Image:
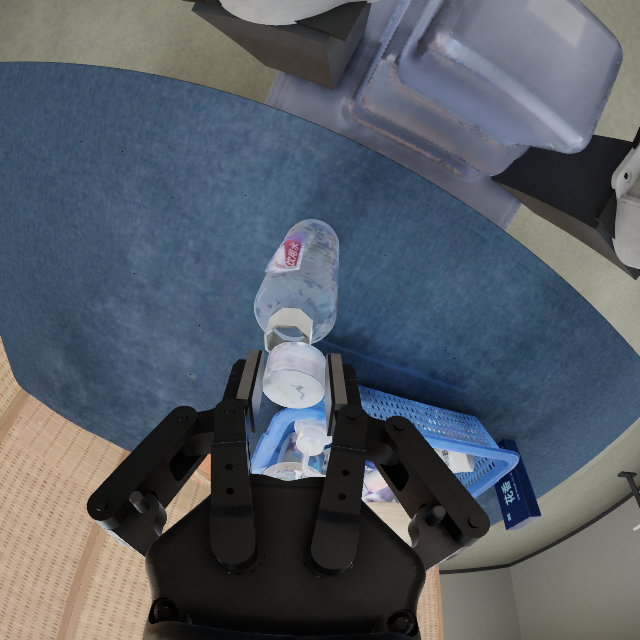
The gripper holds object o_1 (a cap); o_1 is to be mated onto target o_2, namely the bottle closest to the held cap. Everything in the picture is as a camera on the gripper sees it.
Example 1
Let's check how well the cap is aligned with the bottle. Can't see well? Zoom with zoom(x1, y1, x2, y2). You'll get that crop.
zoom(230, 300, 370, 440)
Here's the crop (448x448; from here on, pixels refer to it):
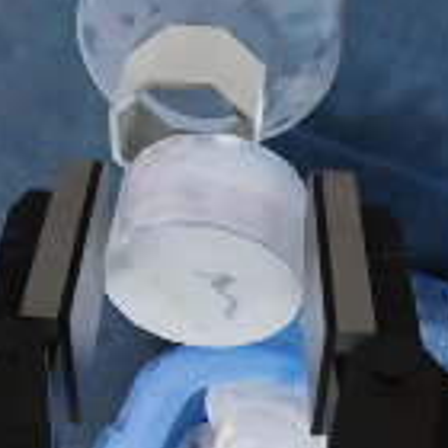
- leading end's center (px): x=216, y=196
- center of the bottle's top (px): x=180, y=141
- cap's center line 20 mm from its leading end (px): x=201, y=286
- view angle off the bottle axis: 39.0 degrees
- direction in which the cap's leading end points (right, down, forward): [0.07, -0.64, 0.77]
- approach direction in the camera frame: [0.06, -0.55, 0.83]
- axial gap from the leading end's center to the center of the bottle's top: 5 mm
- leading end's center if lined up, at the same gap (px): x=176, y=159
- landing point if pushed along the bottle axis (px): x=219, y=178
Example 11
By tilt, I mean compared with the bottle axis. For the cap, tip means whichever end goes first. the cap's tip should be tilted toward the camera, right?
no
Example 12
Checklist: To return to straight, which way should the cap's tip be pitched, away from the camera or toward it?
The tip should be pitched 6.1° away from the camera.
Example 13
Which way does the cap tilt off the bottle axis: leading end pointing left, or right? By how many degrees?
left, 1.0 degrees
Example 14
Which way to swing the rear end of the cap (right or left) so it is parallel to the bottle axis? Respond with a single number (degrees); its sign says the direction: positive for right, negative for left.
-1.0
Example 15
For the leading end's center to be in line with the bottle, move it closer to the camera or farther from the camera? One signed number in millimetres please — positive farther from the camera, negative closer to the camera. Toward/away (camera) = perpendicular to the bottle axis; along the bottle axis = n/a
-7
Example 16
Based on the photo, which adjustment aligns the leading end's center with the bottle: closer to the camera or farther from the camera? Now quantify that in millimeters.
closer, 7 mm
